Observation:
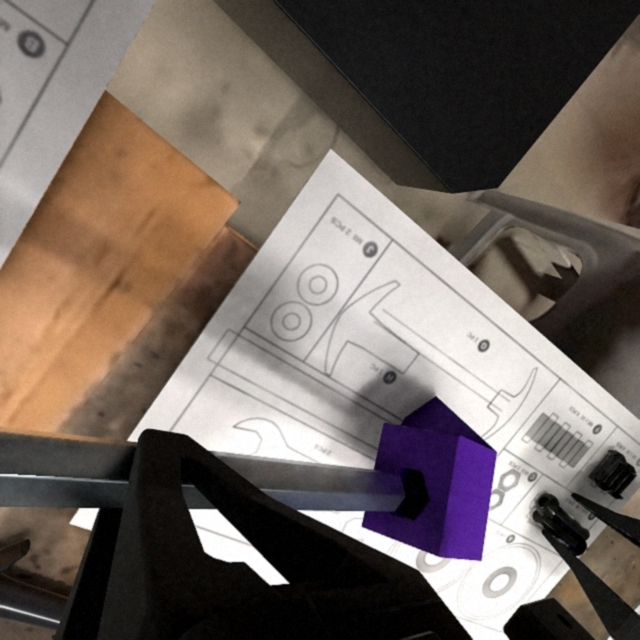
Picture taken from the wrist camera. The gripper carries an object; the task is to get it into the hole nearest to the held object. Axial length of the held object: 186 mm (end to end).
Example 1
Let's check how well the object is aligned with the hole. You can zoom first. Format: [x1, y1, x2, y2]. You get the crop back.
[290, 420, 480, 610]
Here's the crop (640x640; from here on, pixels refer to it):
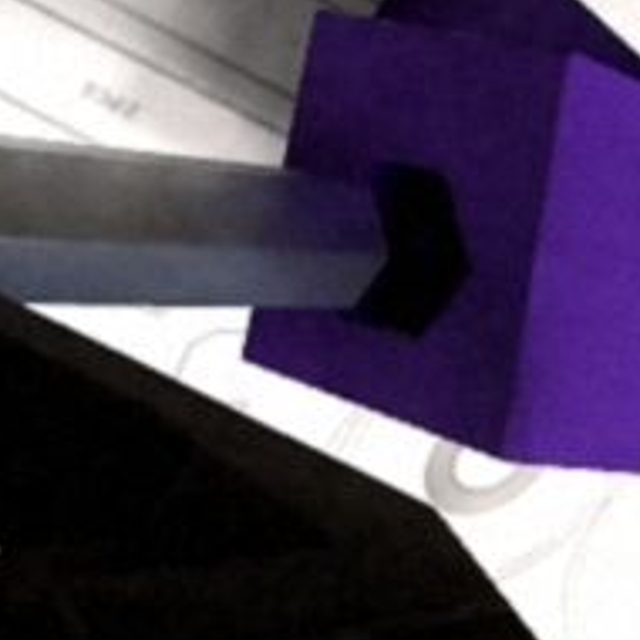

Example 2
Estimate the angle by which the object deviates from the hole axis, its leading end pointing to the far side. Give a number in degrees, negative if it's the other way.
1

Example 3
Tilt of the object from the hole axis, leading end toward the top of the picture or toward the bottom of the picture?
Up

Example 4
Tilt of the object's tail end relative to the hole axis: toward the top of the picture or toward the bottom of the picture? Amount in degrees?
Down, 5°

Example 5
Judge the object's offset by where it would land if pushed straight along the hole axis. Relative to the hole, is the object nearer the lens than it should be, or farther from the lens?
Farther

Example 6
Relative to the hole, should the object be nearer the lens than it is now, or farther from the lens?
Nearer
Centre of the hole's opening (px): (390, 245)
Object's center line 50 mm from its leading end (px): (84, 222)
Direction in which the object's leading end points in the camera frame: [0.67, 0.29, 0.68]
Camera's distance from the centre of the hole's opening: 22.7 cm
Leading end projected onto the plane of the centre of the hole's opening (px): (348, 242)
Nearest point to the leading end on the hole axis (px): (375, 242)
